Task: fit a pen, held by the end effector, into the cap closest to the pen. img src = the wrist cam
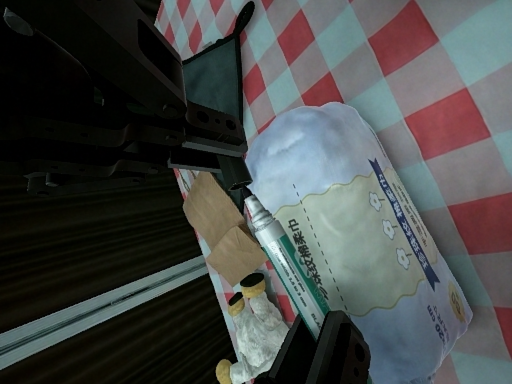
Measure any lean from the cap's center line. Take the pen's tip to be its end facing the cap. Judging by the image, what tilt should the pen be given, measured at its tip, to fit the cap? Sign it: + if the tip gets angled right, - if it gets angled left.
9°
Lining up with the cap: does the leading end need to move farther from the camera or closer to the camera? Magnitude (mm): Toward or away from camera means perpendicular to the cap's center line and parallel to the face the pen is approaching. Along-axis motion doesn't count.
Unclear from this view: probably between 5.0 mm closer and 7.0 mm farther. I'd look again from closer, or from another side.
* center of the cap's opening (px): (240, 185)
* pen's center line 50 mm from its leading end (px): (287, 262)
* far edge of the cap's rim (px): (241, 187)
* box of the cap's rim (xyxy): [230, 181, 250, 190]
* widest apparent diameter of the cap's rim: 21 px
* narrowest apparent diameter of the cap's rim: 5 px
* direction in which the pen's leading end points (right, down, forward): [-0.50, -0.85, 0.14]
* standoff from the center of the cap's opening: 1.5 mm
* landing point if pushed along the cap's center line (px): (242, 183)
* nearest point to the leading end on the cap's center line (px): (241, 188)
